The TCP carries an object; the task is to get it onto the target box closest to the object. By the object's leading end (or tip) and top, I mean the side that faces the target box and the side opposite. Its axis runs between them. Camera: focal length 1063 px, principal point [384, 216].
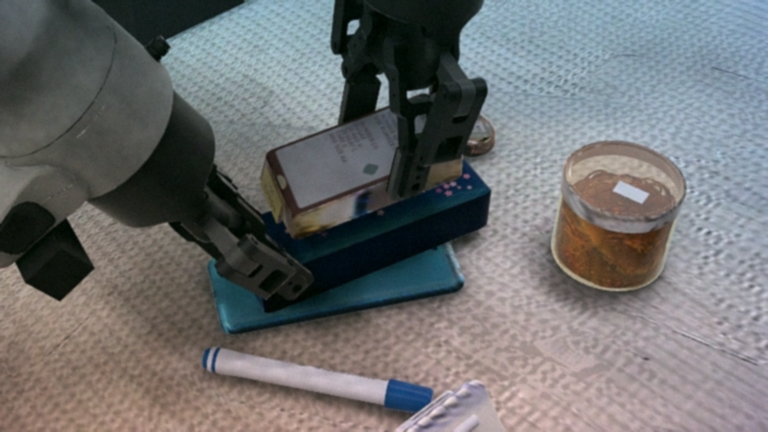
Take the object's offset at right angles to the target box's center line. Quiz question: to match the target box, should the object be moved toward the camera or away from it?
Away from it

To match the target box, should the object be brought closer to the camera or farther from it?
Farther

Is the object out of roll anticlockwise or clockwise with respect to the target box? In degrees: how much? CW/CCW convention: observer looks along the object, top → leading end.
3 deg clockwise

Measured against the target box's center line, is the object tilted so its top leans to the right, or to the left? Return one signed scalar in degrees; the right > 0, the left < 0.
-3

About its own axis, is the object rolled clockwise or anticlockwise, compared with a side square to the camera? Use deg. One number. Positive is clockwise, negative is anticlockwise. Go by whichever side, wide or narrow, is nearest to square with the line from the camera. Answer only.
-24

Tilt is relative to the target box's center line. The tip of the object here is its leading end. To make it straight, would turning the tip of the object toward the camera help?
Yes

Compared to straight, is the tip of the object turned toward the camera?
No
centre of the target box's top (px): [365, 206]
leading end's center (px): [363, 176]
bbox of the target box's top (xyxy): [237, 148, 487, 273]
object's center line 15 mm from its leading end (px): [362, 159]
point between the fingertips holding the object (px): [378, 158]
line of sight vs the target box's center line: 48 deg
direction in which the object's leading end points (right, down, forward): [0.02, 0.68, 0.74]
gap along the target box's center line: 27.1 mm
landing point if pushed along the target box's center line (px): [363, 208]
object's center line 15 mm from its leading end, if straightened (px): [364, 158]
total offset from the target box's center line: 2.4 mm
